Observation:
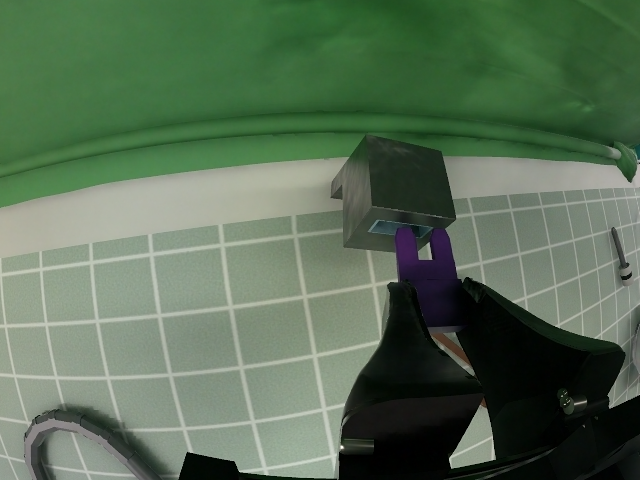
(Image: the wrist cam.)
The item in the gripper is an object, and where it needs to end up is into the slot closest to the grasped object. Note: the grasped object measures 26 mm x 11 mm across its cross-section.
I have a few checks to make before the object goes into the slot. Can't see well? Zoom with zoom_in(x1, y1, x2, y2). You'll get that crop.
zoom_in(340, 210, 510, 380)
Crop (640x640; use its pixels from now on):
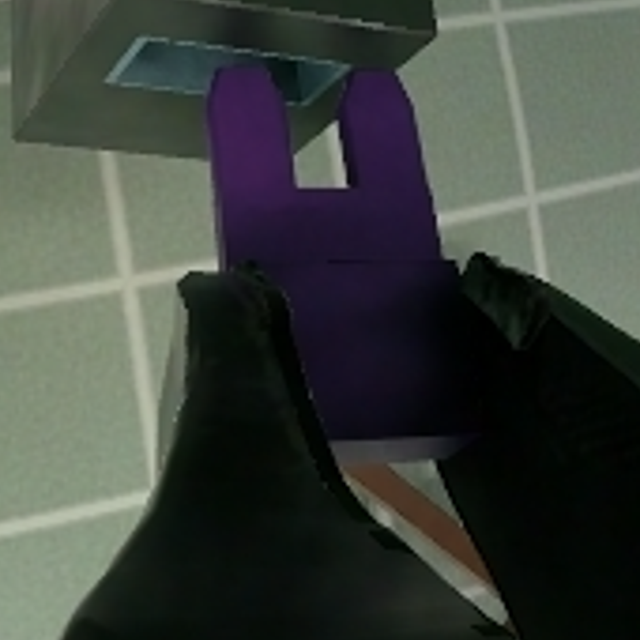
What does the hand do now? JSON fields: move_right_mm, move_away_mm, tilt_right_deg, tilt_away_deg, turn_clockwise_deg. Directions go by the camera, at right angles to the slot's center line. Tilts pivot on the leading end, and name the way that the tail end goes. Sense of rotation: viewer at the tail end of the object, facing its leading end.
{"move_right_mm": -9.4, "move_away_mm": 2.3, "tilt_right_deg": -1, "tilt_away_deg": 6, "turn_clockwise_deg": 12}
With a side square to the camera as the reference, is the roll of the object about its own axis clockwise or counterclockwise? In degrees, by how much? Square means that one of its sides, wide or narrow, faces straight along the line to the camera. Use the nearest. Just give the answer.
Clockwise, 20.1°
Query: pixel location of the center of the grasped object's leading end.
(305, 73)
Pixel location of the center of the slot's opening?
(229, 73)
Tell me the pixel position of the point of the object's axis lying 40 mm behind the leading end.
(347, 391)
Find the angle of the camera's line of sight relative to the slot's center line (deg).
64.1°
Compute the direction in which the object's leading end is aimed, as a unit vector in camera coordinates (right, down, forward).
[0.03, -0.86, 0.51]
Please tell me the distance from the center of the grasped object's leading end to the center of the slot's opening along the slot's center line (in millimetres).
2 mm
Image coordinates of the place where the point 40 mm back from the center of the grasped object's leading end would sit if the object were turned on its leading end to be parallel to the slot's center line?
(337, 400)
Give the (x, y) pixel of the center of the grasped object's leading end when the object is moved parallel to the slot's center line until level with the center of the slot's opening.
(303, 56)
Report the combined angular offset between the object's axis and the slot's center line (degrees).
6.0°
